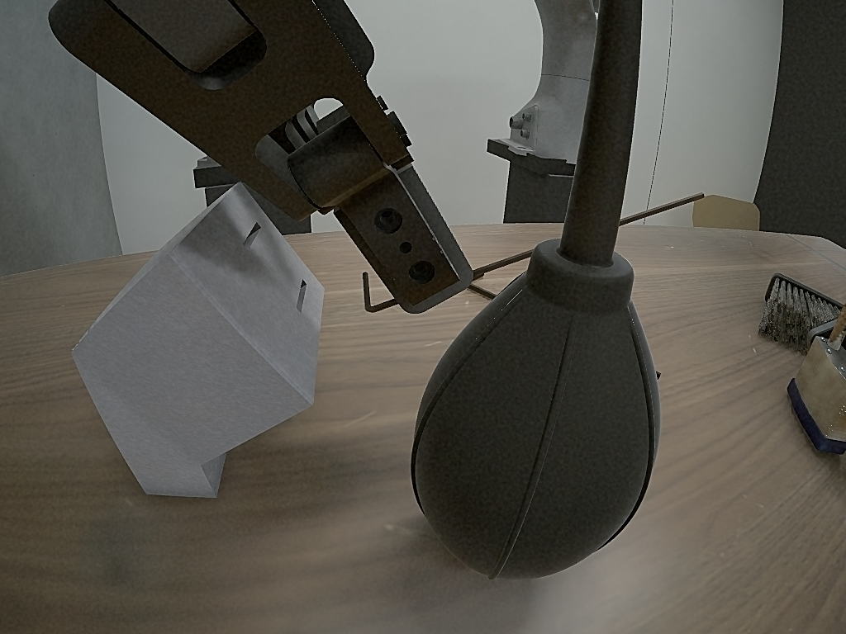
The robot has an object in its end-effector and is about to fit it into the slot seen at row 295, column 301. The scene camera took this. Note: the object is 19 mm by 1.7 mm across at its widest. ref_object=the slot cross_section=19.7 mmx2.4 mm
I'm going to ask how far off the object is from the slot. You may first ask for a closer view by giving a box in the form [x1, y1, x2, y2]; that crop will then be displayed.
[200, 120, 540, 460]
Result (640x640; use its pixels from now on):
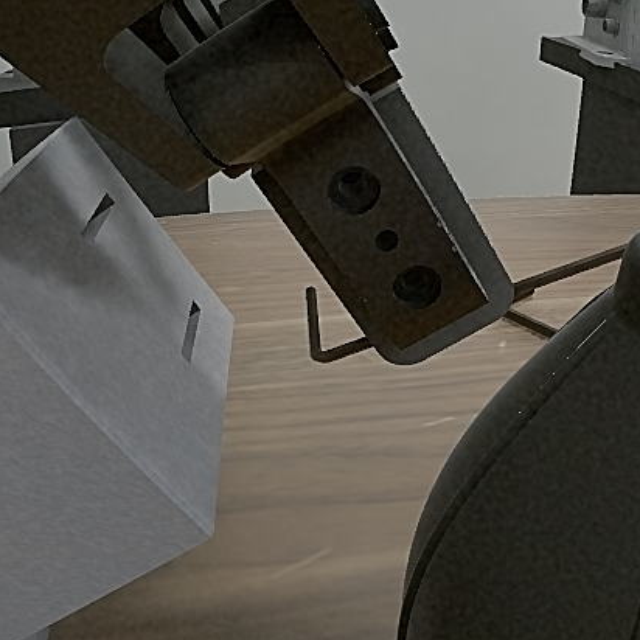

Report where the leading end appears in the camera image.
[305, 327]

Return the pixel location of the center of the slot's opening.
[191, 330]

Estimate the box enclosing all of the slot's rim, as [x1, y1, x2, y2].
[180, 299, 200, 364]

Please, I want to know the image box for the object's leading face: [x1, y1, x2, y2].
[299, 290, 312, 368]

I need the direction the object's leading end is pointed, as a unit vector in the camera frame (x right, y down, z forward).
[-0.94, 0.34, 0.06]

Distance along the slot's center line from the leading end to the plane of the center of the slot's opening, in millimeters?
18 mm

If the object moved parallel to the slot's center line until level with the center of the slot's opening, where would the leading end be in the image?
[219, 380]

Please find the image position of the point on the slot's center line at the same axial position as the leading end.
[276, 275]

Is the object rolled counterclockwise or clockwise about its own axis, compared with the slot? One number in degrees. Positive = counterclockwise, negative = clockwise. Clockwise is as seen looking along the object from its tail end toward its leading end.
11

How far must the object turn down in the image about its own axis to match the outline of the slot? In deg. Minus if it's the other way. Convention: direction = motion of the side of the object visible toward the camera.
-11

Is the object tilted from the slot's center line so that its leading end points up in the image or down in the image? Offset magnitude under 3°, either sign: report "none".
up

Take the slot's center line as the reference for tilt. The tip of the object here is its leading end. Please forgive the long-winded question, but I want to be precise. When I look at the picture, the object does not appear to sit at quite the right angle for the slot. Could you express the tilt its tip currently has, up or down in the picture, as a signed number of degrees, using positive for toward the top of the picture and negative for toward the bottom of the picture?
+11°

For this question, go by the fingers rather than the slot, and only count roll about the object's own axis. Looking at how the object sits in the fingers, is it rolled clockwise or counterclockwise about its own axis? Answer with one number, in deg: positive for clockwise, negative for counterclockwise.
-10

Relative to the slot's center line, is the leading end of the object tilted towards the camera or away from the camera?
towards

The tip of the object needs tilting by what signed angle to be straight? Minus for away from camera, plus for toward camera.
-3°

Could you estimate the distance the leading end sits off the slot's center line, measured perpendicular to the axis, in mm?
10 mm
